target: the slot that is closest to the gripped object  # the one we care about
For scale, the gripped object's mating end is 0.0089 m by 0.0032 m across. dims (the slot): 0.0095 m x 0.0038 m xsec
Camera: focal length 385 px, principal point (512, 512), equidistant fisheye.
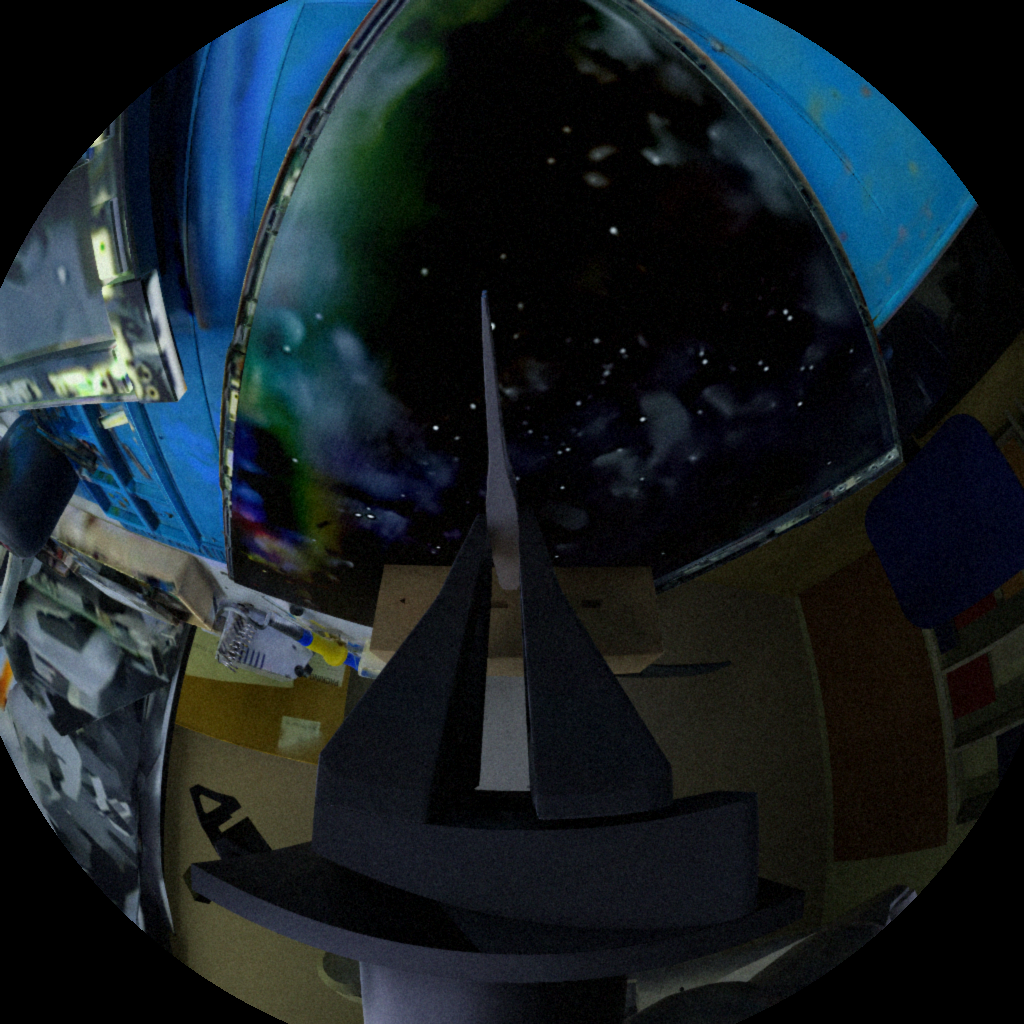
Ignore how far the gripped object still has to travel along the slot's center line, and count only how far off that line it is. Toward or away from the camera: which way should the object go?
Toward the camera
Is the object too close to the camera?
No.
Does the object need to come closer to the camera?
Yes.
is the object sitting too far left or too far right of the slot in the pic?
too far right
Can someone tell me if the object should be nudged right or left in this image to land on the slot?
It should be nudged left.
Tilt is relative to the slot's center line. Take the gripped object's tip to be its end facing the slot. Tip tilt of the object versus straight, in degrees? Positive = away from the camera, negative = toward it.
+5.8°
